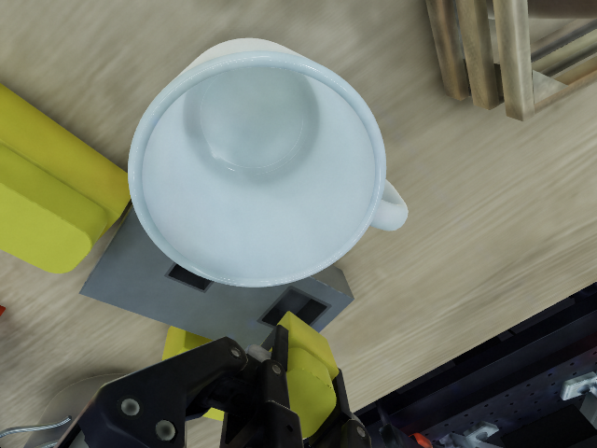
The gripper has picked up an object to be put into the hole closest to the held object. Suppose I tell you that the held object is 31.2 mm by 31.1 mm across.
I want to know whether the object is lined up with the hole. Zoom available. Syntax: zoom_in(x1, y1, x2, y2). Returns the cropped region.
zoom_in(150, 218, 380, 448)
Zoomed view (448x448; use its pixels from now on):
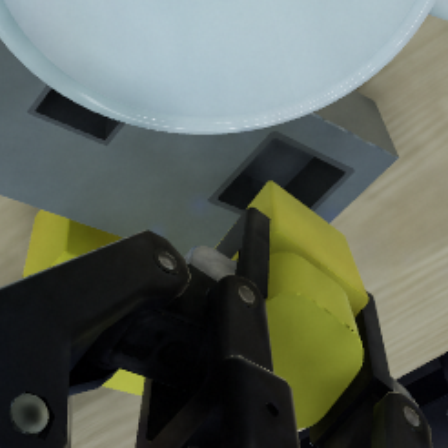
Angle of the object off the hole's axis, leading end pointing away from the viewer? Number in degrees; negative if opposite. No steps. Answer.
+28
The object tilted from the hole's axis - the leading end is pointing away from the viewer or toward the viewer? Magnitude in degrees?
28° away
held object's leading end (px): [277, 246]
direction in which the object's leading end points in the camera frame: [-0.08, -0.07, 0.99]
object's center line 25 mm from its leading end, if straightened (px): [291, 321]
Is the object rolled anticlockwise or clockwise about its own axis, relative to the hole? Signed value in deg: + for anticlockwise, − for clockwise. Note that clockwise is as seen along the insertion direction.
-3
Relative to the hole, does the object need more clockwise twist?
No.
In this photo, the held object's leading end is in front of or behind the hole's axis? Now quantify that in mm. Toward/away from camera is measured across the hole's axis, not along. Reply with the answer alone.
1 mm behind
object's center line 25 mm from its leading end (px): [283, 286]
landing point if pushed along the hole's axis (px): [267, 191]
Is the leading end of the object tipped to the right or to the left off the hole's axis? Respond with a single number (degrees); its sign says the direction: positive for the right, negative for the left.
+1
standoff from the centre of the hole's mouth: 23 mm
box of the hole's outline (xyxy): [216, 137, 347, 228]
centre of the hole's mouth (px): [282, 185]
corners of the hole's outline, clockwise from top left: [274, 137], [347, 172], [288, 228], [216, 199]
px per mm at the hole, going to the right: 2.9
